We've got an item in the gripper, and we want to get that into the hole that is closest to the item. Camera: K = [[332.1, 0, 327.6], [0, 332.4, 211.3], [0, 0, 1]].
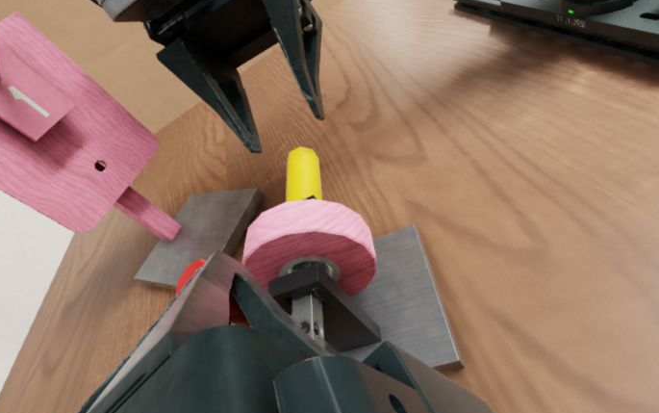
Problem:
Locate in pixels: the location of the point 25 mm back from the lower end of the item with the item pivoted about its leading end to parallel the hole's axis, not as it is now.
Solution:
[267, 303]
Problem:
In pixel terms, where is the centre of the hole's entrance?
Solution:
[301, 328]
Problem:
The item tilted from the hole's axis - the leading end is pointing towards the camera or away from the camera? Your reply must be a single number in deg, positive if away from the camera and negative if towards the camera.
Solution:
-5.3
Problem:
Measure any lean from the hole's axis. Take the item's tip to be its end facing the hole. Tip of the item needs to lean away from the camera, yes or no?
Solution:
Yes
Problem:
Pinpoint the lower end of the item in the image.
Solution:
[300, 327]
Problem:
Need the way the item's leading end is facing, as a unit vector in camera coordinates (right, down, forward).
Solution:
[0.60, 0.50, 0.63]
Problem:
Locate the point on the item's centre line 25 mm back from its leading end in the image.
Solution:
[258, 309]
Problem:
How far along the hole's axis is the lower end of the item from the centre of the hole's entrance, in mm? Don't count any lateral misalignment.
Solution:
3 mm
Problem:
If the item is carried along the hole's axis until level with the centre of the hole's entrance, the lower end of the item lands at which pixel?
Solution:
[303, 329]
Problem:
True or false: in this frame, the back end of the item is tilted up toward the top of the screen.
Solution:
False
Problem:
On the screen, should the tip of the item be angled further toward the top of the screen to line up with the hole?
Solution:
No
